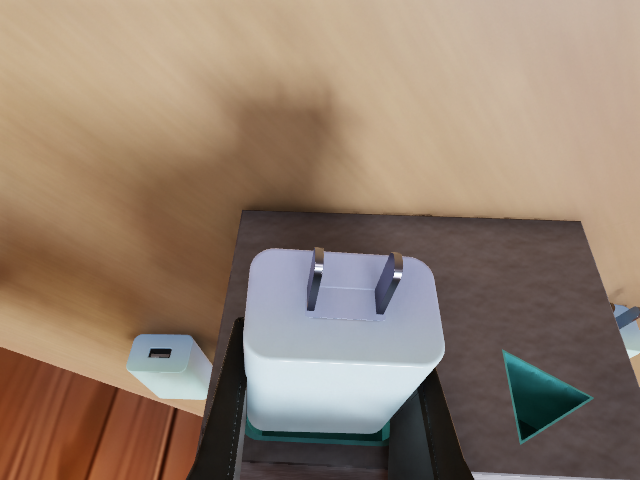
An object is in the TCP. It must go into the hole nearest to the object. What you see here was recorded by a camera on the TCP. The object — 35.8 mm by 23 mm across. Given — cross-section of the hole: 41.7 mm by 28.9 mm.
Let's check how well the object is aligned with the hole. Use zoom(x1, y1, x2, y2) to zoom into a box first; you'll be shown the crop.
zoom(170, 140, 510, 480)
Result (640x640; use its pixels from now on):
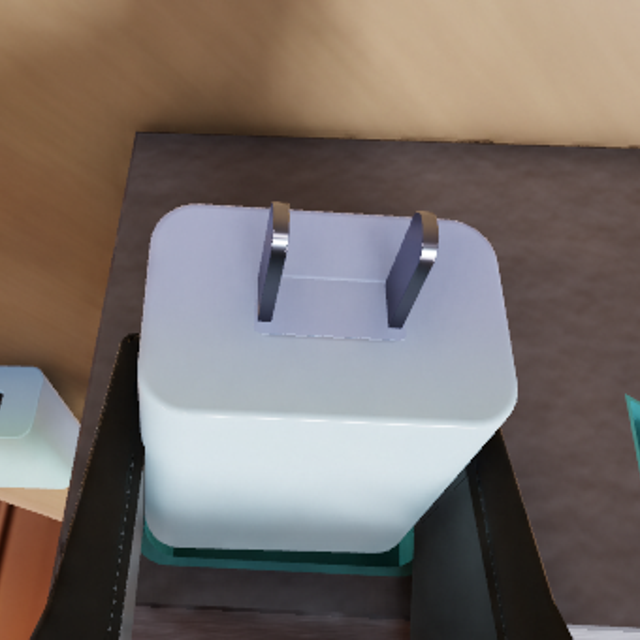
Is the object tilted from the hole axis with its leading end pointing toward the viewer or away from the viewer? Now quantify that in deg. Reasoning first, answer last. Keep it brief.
Leading end at [277, 465]
50 mm back along its center line: [333, 295]
If it were straight, that would be at [271, 291]
The difference has a component of 3.7 px toward the viewer
At about 9.28 px/mm, that's 3.7 / 9.28 = 0.4 mm
Its back end leans asin(0.4 / 50) = 0° that way
Final answer: 0 degrees
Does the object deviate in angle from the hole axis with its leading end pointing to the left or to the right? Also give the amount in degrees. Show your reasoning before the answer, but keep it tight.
Leading end at [277, 465]
50 mm back along its center line: [333, 295]
If it were straight, that would be at [271, 291]
The difference has a component of 62.0 px to the right
At about 10.52 px/mm, that's 62.0 / 10.52 = 5.9 mm
Its back end leans asin(5.9 / 50) = 7° that way, so its leading end points to the left
Final answer: left, 7 degrees
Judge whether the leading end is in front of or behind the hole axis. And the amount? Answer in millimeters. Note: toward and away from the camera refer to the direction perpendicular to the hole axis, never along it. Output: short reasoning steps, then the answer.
Leading end at [277, 465], hole at [286, 462]
Gap along the axis ≈ 10.1 mm
Pushed straight in, it lands at [278, 487]
Its miss has a component of 25.1 px toward the viewer
Scale that way ≈ 6.6 px/mm
Offset = 25.1 / 6.6 = 3.8 mm
Final answer: in front, 3.8 mm
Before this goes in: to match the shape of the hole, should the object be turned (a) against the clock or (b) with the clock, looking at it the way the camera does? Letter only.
b
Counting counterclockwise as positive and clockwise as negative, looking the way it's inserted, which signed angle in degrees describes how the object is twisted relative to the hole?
3°
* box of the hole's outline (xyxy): [137, 368, 427, 569]
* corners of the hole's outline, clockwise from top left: [163, 368], [419, 379], [427, 569], [137, 555]
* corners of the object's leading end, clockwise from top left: [156, 382], [396, 393], [408, 554], [142, 547]
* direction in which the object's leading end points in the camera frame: [-0.11, 0.58, 0.81]
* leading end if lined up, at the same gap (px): [286, 438]
